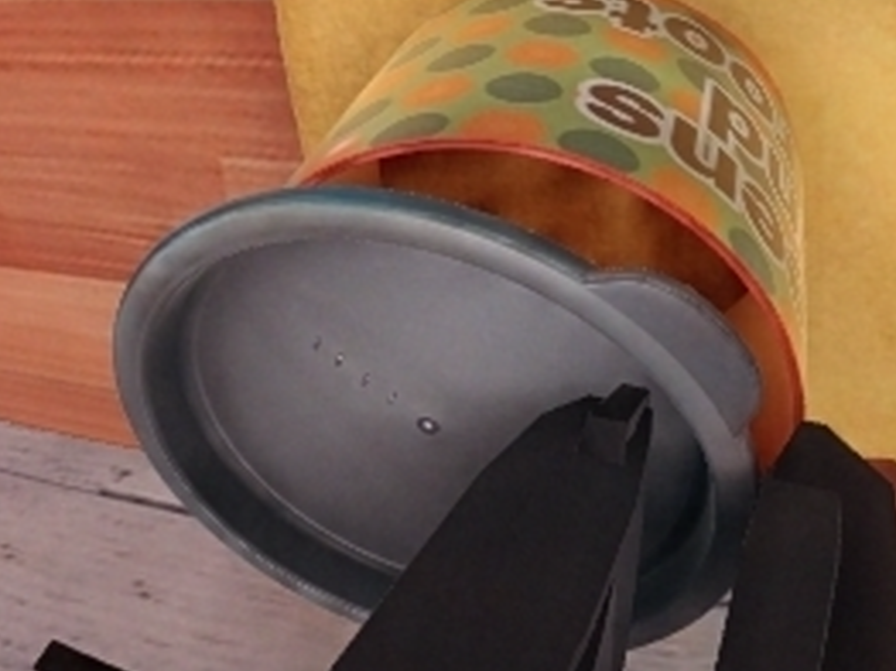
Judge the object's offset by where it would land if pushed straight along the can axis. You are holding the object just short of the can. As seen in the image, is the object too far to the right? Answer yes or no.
No

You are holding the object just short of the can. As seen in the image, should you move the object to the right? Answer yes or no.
Yes

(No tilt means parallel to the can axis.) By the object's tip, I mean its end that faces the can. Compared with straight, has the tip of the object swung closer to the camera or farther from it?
closer

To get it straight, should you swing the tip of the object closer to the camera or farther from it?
farther

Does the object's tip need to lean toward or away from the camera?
It needs to lean away from the camera.
